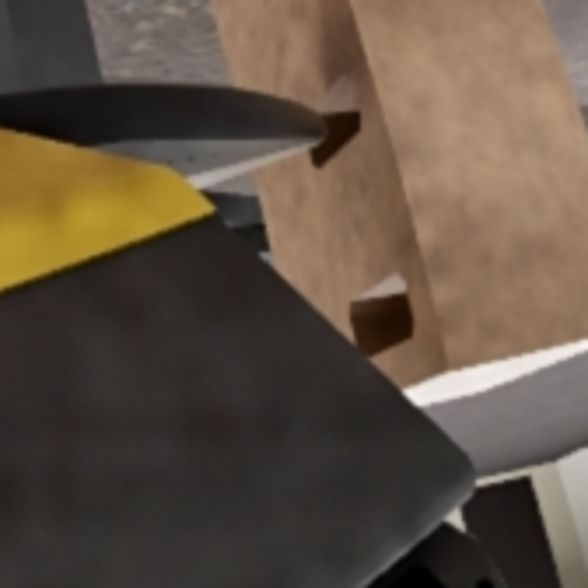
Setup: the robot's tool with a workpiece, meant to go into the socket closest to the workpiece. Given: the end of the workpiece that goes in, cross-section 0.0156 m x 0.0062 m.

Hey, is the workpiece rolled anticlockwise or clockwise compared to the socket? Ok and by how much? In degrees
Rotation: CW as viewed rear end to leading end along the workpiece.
5° anticlockwise
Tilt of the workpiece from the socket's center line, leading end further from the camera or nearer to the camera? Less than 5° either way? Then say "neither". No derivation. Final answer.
further
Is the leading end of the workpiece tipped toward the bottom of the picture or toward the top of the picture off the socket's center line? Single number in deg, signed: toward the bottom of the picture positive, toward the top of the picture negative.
-2
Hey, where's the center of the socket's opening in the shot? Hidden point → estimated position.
(330, 123)
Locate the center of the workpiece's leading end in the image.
(318, 125)
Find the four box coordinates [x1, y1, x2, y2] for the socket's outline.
[300, 69, 364, 173]
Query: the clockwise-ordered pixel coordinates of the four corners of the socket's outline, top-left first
(347, 69), (364, 128), (314, 173), (300, 119)
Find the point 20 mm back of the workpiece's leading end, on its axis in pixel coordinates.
(228, 140)
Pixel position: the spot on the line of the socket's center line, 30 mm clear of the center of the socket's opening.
(148, 141)
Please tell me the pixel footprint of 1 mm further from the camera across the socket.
3.0
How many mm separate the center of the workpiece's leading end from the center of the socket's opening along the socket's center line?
2.3 mm
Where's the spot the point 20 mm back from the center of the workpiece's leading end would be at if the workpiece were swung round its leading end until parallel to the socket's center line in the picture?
(198, 137)
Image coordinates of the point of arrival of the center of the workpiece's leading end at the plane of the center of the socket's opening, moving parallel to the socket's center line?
(331, 124)
